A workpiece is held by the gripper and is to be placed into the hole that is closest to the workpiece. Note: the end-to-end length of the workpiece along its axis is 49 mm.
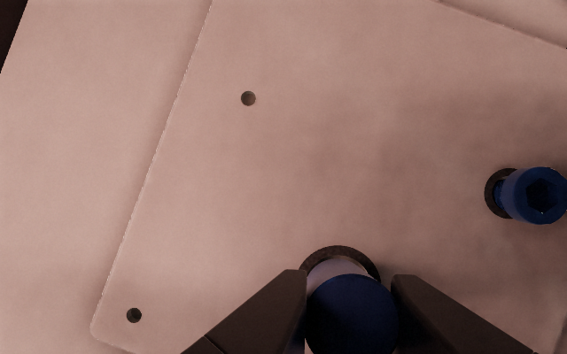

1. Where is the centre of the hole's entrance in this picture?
[337, 289]
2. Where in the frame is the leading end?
[336, 291]
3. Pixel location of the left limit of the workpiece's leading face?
[304, 291]
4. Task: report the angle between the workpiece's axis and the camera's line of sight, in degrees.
6.6 deg
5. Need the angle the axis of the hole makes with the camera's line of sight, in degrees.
10.7 deg
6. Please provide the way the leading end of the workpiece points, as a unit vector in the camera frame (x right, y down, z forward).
[0.04, 0.09, 1.00]
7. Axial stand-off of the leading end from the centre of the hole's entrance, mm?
Unclear when looking along the axis: probably 0 to 5 mm. A side view would help.
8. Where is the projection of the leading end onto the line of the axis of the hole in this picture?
[338, 291]
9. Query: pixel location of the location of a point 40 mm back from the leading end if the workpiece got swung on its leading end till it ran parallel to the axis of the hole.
[354, 331]
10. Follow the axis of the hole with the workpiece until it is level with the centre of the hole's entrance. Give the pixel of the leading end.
[335, 289]
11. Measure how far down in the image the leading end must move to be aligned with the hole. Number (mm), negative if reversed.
0
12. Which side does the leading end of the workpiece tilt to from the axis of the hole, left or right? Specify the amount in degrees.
right, 1.4 deg
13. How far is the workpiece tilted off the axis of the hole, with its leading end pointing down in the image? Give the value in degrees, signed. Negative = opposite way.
+4.0
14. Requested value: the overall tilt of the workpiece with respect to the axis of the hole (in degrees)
4.2 deg
